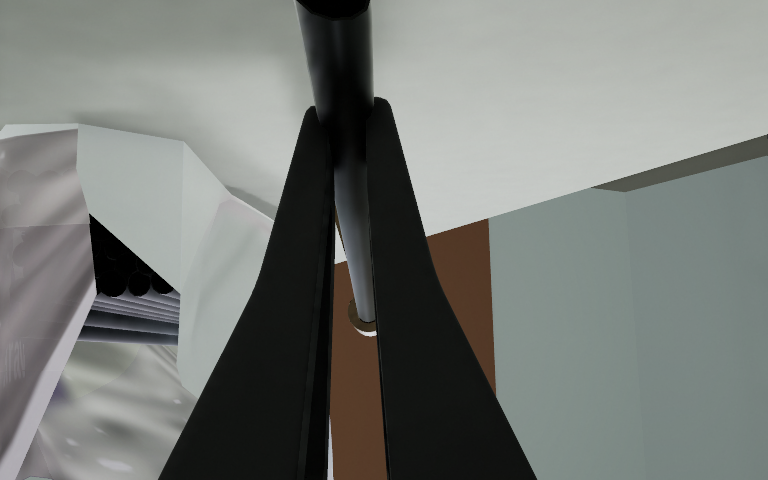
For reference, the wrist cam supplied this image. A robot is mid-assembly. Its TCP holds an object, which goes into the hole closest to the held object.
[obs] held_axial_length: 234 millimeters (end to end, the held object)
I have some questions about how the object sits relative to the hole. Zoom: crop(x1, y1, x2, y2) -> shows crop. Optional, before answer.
crop(320, 250, 420, 350)
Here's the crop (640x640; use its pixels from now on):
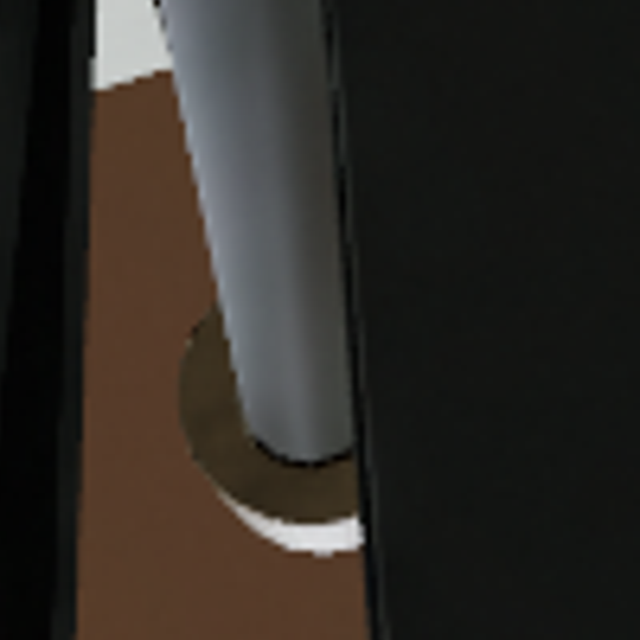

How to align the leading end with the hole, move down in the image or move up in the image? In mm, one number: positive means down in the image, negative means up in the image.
-0.5

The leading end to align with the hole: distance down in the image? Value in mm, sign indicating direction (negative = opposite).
-0.5

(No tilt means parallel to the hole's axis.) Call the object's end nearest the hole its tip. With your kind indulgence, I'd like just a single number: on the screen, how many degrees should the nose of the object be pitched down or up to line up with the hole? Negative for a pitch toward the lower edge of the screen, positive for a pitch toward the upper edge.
+5.4°

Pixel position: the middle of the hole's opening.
(310, 393)

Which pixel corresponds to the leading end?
(308, 395)

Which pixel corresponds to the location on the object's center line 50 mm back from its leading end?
(292, 255)

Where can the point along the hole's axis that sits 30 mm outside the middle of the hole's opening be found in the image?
(302, 363)

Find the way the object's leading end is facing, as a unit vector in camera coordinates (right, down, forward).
[0.00, 0.25, 0.97]

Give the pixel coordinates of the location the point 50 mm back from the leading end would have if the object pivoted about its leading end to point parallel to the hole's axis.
(293, 340)

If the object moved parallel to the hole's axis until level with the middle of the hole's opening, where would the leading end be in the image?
(310, 400)
